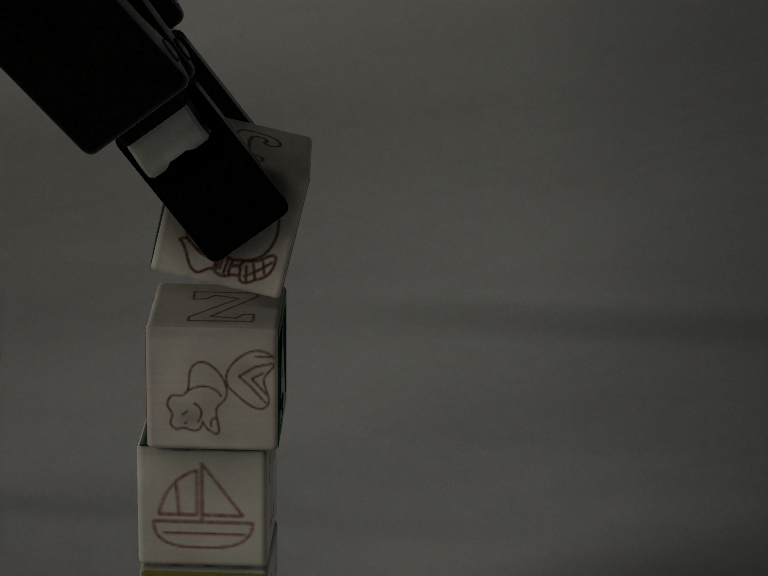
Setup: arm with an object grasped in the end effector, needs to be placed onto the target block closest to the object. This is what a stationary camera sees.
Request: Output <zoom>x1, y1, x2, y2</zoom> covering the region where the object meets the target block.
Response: <zoom>80, 110, 340, 370</zoom>
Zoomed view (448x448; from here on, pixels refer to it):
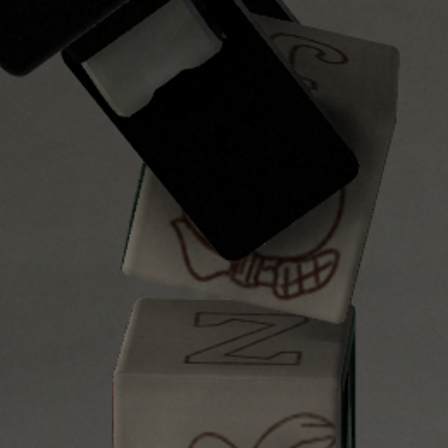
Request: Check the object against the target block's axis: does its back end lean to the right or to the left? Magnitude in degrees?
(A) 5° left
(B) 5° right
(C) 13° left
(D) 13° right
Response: D
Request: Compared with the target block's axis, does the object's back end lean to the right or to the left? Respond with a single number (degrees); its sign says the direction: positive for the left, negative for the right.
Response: -13
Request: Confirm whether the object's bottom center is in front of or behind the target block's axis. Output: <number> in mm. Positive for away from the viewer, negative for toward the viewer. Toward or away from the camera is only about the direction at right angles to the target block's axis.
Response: -0.4
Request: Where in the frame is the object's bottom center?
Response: (237, 263)
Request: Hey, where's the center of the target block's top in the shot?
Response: (235, 336)
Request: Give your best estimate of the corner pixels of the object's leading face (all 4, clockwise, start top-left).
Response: (133, 201), (350, 250), (345, 328), (118, 277)
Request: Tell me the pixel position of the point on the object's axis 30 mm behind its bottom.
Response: (287, 55)
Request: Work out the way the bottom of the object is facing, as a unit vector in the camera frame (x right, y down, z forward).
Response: [-0.24, 0.91, 0.33]
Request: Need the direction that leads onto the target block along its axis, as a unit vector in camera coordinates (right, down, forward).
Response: [-0.01, 0.94, 0.35]
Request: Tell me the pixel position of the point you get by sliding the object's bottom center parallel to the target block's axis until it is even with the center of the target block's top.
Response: (237, 337)
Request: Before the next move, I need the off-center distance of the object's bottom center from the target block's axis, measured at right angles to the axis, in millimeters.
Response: 0.5 mm
